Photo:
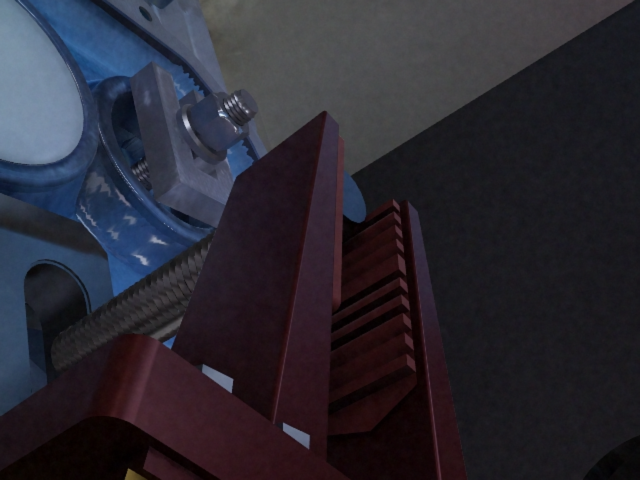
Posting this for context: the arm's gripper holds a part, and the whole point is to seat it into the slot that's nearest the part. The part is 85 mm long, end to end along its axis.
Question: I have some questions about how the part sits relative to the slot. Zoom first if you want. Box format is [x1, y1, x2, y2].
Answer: [0, 120, 360, 480]
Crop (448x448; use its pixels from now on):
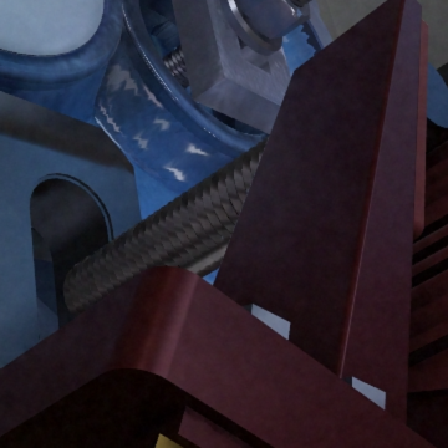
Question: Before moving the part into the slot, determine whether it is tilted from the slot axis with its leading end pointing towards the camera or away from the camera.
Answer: away
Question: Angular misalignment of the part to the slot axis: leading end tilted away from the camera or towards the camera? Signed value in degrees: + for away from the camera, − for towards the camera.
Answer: +9
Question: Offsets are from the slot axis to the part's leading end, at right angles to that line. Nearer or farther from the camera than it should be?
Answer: farther
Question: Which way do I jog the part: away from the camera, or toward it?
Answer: toward
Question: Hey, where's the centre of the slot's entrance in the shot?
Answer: (79, 285)
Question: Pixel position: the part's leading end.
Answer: (98, 294)
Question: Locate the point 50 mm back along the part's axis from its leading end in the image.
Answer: (268, 189)
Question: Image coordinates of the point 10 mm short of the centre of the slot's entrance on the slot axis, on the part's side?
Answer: (114, 263)
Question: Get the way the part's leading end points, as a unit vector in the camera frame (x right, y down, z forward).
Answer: [-0.76, 0.44, 0.48]
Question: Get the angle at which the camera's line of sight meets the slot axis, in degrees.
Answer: 47 degrees
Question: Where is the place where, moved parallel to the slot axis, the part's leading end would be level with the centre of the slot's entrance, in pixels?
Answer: (91, 298)
